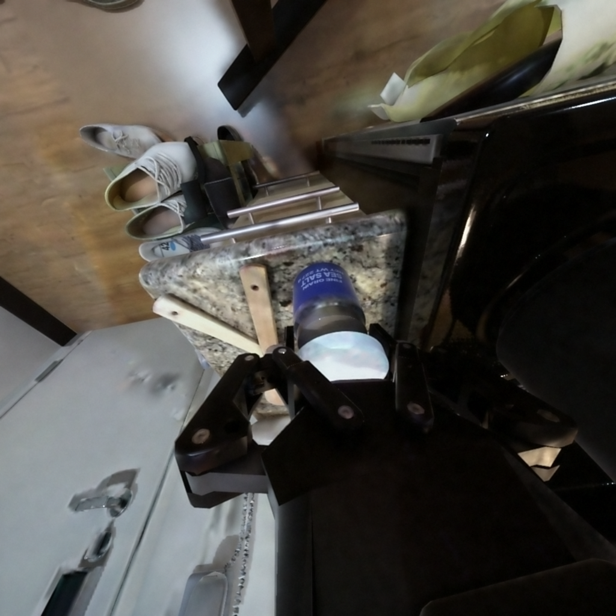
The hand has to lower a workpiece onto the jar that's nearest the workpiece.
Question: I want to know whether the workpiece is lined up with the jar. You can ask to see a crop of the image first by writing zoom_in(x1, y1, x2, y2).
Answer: zoom_in(270, 230, 420, 380)
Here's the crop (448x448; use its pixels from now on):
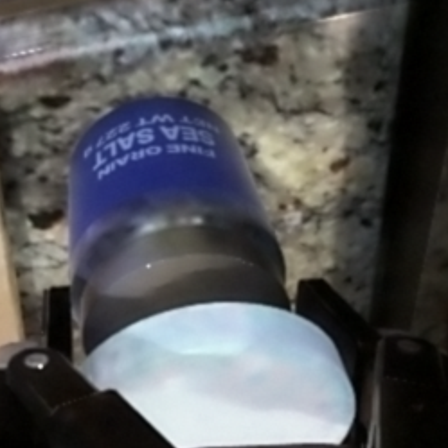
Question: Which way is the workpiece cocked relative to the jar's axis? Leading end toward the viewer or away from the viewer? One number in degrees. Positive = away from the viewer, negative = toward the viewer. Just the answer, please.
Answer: -1
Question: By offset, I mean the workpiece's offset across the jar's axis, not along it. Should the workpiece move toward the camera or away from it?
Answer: away
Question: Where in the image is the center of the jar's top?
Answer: (187, 334)
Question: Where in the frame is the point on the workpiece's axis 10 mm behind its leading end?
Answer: (210, 432)
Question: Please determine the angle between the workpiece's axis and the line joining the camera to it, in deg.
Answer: 57 degrees
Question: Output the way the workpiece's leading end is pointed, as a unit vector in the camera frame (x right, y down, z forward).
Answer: [-0.07, -0.64, 0.76]
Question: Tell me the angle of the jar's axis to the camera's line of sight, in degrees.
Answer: 50 degrees
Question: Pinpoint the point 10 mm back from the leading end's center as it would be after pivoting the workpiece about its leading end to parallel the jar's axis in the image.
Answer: (211, 432)
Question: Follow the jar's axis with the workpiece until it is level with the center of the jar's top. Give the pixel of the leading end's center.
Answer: (187, 325)
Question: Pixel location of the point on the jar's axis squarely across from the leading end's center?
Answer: (203, 404)
